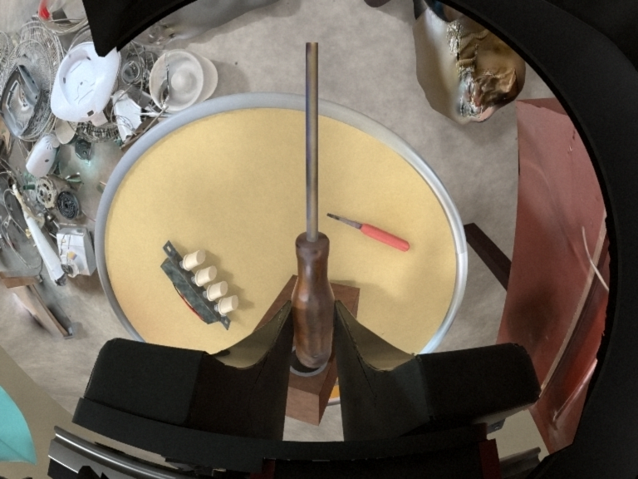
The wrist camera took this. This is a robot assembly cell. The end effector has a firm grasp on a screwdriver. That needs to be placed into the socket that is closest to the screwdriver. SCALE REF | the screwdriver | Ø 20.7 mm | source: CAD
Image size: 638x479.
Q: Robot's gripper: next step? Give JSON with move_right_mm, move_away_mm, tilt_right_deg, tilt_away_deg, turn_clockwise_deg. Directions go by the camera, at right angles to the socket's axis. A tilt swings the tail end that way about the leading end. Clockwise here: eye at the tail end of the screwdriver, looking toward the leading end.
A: {"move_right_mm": -4.5, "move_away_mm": 2.1, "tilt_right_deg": 0, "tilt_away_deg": 4, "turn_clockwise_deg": 0}
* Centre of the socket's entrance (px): (306, 359)
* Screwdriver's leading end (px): (313, 356)
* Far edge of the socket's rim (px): (306, 346)
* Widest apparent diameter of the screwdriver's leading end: 30 px
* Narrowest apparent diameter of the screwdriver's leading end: 24 px
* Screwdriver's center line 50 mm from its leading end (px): (312, 299)
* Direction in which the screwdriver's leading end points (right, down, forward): [-0.01, 0.84, 0.54]
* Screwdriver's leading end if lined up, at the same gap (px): (306, 354)
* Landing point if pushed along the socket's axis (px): (313, 361)
